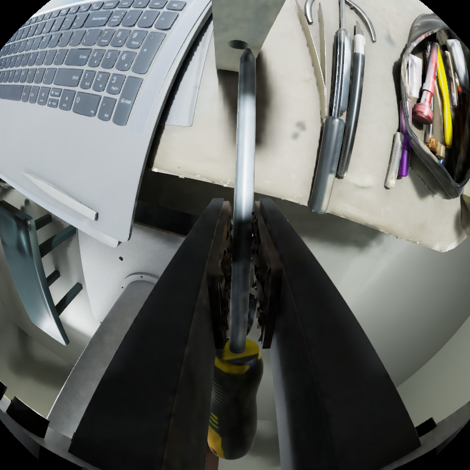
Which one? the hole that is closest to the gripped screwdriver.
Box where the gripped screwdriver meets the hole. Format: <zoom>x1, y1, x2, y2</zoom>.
<zoom>200, 20, 300, 120</zoom>
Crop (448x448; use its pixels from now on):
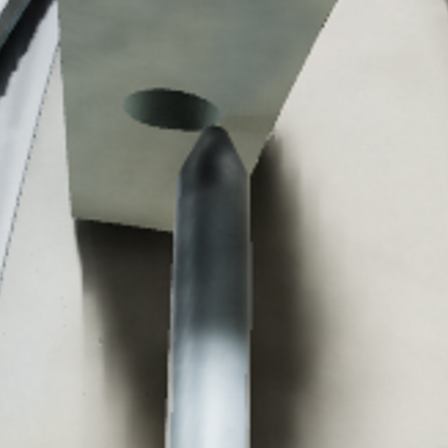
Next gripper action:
Swing the gripped screwdriver's tail end 6° to the left and 19° away from the viewer, pivoting on its leading end. Move the gripped screwdriver 5 mm to the left. Then slide it straight in.
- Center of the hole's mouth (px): [171, 111]
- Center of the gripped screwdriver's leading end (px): [214, 128]
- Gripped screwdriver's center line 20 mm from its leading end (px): [211, 254]
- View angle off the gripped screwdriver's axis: 44°
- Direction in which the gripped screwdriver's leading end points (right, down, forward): [0.04, -0.99, -0.11]
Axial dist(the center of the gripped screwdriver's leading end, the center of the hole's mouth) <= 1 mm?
Yes
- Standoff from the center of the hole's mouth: 1 mm
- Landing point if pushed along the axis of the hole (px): [215, 122]
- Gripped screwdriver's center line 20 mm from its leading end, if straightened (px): [183, 278]
